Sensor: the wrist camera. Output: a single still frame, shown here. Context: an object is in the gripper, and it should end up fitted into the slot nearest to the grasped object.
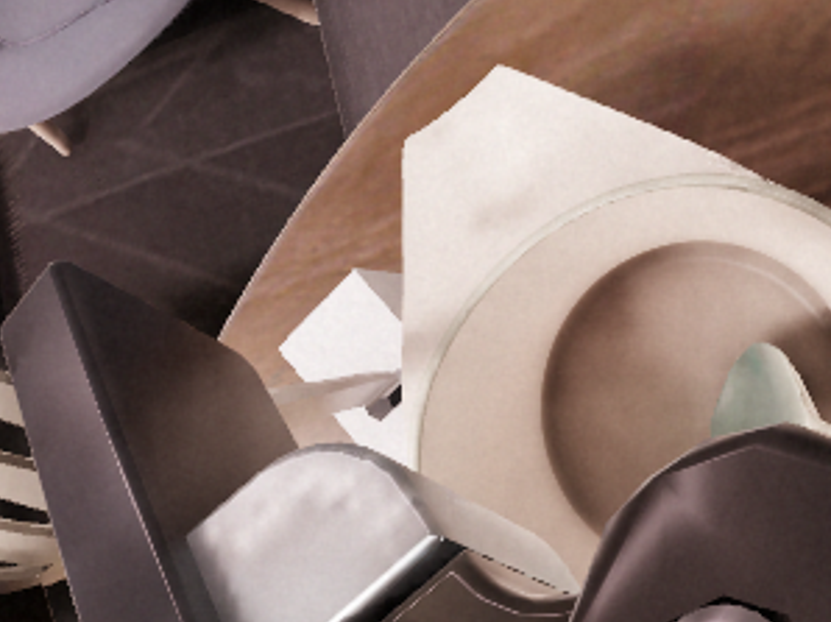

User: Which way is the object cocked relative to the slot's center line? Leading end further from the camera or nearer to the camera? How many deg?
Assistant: 8° further
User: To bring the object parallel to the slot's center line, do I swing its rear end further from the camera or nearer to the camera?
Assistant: Further
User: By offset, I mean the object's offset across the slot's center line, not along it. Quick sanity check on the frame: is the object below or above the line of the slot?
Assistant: Above
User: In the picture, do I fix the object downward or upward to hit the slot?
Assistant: Fix it downward in the picture.
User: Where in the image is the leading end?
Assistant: (380, 388)
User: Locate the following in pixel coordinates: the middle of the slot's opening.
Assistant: (389, 395)
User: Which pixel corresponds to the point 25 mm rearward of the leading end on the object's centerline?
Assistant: (351, 397)
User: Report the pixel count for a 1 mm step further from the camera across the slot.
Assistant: 4.4
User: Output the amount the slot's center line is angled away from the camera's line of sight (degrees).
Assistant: 21
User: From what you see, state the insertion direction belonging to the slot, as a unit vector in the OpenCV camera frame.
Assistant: [0.49, -0.08, 0.87]
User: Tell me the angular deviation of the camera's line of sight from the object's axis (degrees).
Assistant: 13
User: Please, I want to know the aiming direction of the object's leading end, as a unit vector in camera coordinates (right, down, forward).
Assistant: [0.37, -0.07, 0.93]
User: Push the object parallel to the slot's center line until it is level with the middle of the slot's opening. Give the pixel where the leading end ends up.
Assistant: (385, 387)
